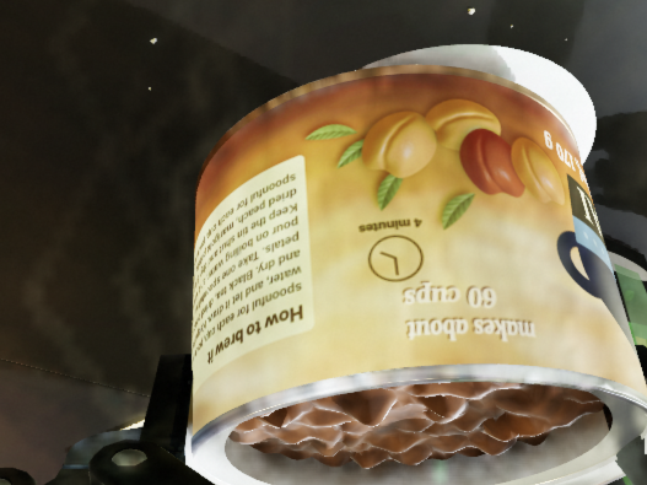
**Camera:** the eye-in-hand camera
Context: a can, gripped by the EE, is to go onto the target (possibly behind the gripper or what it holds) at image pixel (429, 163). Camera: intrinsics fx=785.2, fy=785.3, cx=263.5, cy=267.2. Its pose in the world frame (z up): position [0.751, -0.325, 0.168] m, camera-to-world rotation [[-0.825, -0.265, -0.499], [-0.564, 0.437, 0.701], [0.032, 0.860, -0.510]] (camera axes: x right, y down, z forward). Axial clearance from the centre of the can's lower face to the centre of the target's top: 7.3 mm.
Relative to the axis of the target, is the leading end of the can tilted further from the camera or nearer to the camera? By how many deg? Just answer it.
Further, 0.4°
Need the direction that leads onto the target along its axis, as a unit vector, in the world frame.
[0.00, 0.00, -1.00]
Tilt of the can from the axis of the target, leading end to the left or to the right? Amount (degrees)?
Right, 0.5°
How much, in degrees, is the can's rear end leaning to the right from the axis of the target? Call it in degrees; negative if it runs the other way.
-0.5
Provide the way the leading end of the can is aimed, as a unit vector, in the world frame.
[-0.01, 0.00, -1.00]
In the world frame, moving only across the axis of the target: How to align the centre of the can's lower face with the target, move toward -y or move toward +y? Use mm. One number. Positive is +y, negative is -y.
-9.5
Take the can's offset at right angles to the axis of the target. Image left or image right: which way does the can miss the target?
Image left
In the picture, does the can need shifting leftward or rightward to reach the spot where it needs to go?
It needs shifting rightward.
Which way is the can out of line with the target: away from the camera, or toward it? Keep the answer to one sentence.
It is out of line away from the camera.
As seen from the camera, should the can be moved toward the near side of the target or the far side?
near
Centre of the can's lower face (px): [382, 201]
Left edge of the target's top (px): [274, 190]
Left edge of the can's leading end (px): [203, 229]
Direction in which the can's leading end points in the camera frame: [-0.02, -0.86, 0.52]
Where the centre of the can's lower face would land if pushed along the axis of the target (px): [378, 175]
